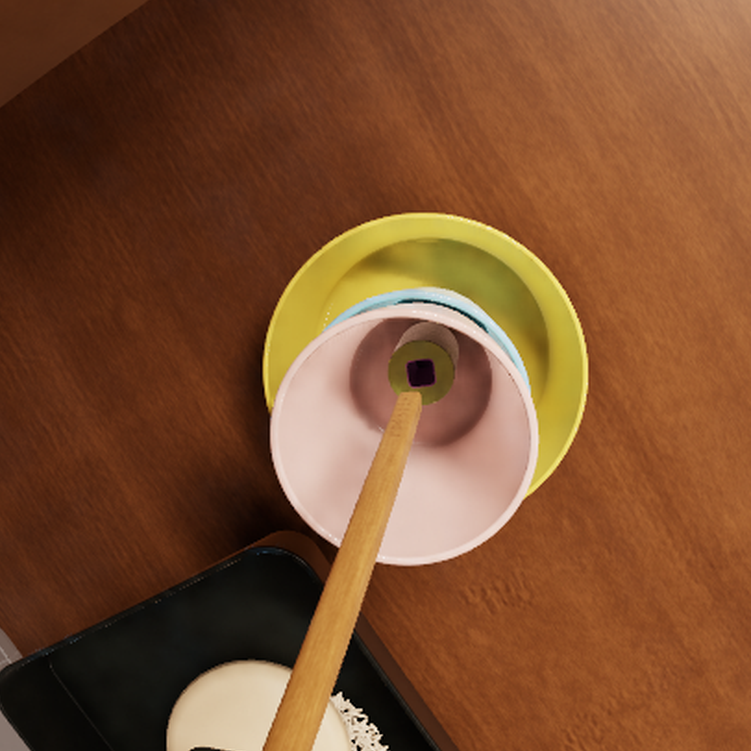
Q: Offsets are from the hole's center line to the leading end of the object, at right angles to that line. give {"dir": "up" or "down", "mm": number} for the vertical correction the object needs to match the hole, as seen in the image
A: {"dir": "up", "mm": 5}

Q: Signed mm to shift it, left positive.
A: -2 mm
